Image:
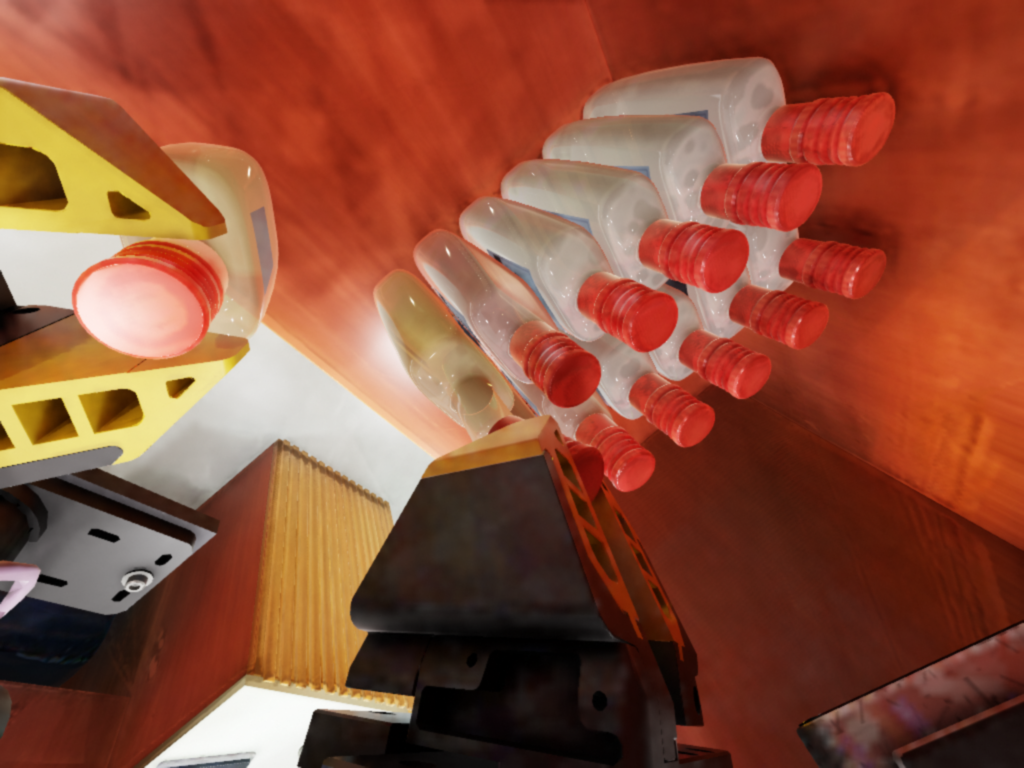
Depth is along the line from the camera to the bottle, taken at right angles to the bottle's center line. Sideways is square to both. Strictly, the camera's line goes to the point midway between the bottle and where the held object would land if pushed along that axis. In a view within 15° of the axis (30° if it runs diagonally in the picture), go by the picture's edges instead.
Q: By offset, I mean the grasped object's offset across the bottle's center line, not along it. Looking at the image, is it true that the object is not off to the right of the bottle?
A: No

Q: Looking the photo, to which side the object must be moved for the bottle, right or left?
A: Left

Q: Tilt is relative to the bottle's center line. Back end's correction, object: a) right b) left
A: b

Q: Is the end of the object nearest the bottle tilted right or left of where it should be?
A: left

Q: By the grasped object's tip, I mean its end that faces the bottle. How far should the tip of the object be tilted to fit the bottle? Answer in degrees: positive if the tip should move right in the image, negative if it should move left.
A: +20.7°
